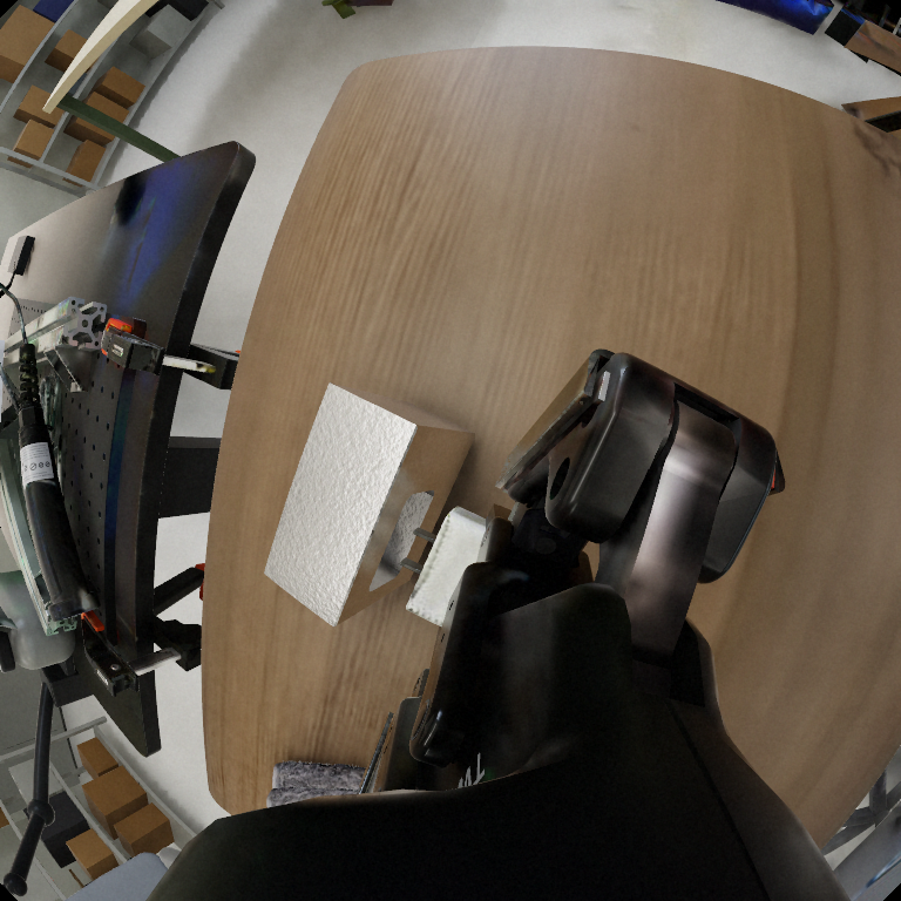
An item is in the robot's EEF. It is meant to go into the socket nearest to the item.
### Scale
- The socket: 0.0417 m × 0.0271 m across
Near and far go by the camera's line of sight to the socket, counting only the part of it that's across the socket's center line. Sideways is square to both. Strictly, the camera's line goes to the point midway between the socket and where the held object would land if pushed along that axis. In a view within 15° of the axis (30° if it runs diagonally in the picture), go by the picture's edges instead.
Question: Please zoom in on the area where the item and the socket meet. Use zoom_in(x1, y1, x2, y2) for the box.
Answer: zoom_in(310, 430, 540, 660)
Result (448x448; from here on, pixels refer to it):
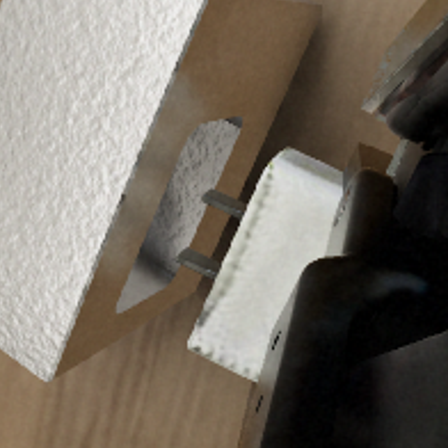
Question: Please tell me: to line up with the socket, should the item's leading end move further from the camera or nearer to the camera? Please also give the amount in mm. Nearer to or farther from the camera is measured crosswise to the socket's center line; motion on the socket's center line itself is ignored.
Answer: Further, 9.9 mm
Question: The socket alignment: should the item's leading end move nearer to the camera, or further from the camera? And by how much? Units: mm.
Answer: Further, 9.9 mm
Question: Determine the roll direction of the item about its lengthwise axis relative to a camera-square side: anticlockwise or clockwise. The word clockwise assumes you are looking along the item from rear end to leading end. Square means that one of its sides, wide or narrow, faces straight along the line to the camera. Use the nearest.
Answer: Anticlockwise
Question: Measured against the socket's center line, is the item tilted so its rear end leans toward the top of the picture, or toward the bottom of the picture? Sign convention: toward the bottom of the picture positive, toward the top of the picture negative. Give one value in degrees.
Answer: -4
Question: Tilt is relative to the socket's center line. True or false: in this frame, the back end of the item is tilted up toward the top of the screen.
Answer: True
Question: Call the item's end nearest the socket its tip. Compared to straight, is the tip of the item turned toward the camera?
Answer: Yes
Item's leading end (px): (192, 224)
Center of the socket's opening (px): (181, 213)
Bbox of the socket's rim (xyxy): [110, 113, 248, 319]
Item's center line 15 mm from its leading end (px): (267, 260)
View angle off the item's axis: 81°
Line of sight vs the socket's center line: 73°
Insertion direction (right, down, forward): [-0.85, -0.42, 0.30]
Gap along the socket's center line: 6.0 mm
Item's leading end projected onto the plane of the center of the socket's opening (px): (166, 208)
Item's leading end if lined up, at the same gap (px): (206, 228)
